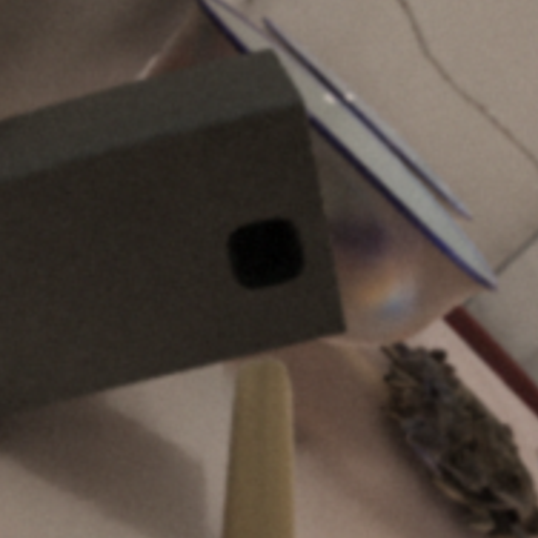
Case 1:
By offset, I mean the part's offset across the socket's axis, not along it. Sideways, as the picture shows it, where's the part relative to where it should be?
Too far left
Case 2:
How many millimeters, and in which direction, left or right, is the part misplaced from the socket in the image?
4.8 mm, left
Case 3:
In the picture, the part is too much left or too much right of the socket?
Too much left
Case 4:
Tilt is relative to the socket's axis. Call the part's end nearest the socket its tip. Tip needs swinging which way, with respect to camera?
Toward the camera.
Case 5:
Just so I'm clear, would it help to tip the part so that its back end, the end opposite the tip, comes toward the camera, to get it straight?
No
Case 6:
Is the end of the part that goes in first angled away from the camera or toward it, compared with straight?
away
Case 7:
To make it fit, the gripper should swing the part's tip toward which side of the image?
Left
